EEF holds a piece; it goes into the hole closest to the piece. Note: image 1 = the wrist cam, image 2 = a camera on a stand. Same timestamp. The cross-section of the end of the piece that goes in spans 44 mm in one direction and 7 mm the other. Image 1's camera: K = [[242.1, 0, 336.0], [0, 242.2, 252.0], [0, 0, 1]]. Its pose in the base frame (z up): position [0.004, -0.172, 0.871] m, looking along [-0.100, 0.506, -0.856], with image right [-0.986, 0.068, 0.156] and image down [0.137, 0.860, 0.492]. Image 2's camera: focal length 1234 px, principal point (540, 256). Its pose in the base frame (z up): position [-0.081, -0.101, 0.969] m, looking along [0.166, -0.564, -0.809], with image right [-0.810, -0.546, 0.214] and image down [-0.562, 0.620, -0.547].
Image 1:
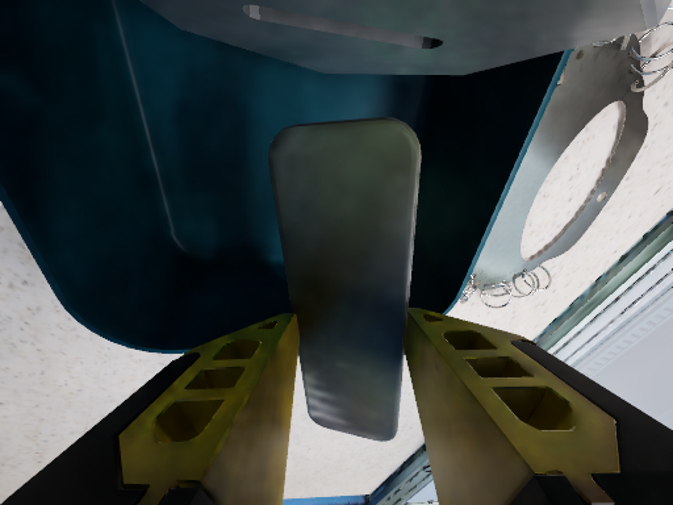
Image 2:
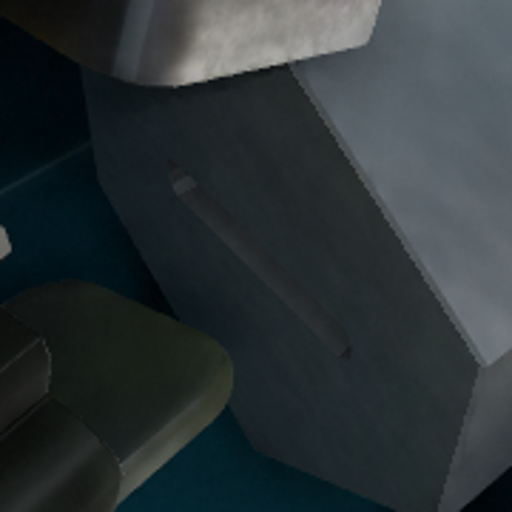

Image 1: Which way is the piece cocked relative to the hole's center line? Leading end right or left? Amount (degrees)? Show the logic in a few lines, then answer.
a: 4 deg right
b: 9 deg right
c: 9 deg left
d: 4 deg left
Leading end at (338, 120)
50 mm back along its center line: (344, 281)
If it were straight, that would be at (323, 274)
The difference has a component of 21.7 px right
At about 2.77 px/mm, that's 21.7 / 2.77 = 7.8 mm
Its back end leans asin(7.8 / 50) = 9° that way, so its leading end points left
Final answer: c

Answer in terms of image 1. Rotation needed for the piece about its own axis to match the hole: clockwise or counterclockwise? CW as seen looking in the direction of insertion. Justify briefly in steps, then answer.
Across its leading end, its midline runs from (280, 125) to (404, 115)
Matched to the hole, that would run from (273, 123) to (399, 117)
So it's rolled about 22° counterclockwise
Final answer: Clockwise

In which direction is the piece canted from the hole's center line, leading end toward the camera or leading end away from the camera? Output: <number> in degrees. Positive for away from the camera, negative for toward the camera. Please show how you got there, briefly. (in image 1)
If it were straight, the piece would be seen about 90° from end-on
It's seen about 86° from end-on
Its back end leans 90 - 86 = 4° toward the camera, so its leading end points away from the camera
Final answer: +4

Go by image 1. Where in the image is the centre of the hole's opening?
(347, 29)

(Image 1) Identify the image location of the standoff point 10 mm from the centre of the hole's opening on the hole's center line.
(342, 81)

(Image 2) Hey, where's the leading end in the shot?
(157, 318)

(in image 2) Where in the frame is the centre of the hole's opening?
(255, 257)

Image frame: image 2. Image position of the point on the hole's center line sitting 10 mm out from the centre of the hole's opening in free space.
(204, 290)

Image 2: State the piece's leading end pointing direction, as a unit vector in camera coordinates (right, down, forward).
[0.55, -0.54, 0.64]

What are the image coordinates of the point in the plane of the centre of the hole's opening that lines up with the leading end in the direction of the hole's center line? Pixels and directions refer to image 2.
(254, 255)

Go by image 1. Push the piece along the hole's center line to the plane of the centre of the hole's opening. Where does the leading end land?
(346, 29)

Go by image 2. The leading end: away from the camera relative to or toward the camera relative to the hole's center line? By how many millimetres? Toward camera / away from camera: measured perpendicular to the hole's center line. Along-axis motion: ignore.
0.1 mm toward
